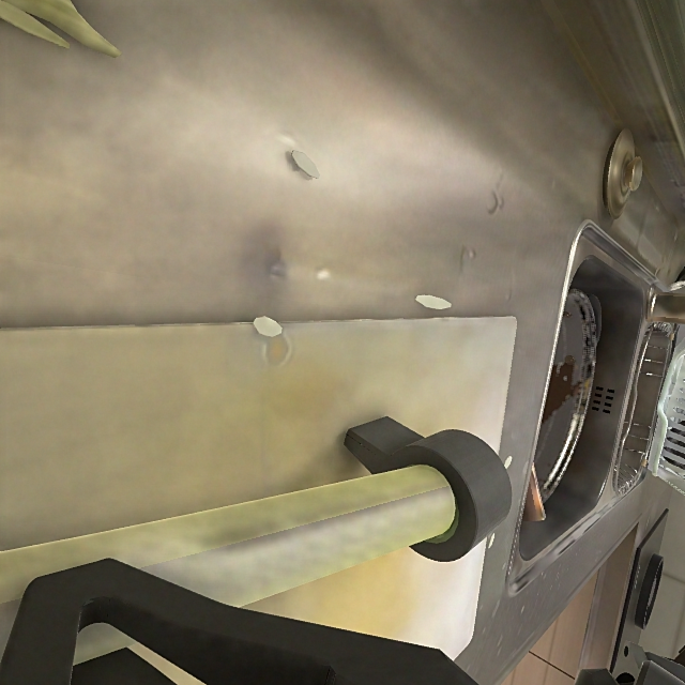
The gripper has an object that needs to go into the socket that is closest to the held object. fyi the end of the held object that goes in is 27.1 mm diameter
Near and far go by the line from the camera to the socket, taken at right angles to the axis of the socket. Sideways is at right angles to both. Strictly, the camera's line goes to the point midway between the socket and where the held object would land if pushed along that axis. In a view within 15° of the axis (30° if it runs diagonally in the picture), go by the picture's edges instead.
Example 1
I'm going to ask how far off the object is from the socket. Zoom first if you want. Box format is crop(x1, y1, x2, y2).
crop(210, 375, 520, 685)
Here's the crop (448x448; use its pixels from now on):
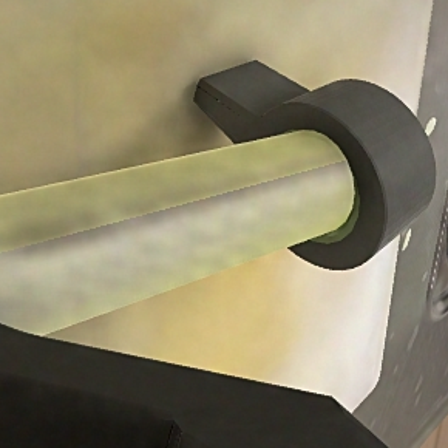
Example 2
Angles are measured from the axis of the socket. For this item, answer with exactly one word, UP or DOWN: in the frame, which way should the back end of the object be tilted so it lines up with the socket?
DOWN
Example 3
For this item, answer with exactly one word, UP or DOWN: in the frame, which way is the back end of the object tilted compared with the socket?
UP
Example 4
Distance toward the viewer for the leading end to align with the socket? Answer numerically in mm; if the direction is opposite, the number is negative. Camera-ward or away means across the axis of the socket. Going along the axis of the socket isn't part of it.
-5.1
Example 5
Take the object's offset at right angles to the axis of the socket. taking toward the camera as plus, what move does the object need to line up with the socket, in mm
-5.1 mm
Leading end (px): (314, 179)
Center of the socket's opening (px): (309, 185)
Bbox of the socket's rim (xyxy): [269, 135, 353, 236]
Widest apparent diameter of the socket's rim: 108 px
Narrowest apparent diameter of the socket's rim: 75 px
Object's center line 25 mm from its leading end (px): (252, 195)
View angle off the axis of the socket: 42 degrees
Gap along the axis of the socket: 2.6 mm
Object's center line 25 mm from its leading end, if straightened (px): (257, 214)
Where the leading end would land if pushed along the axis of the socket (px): (319, 176)
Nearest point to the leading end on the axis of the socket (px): (304, 189)
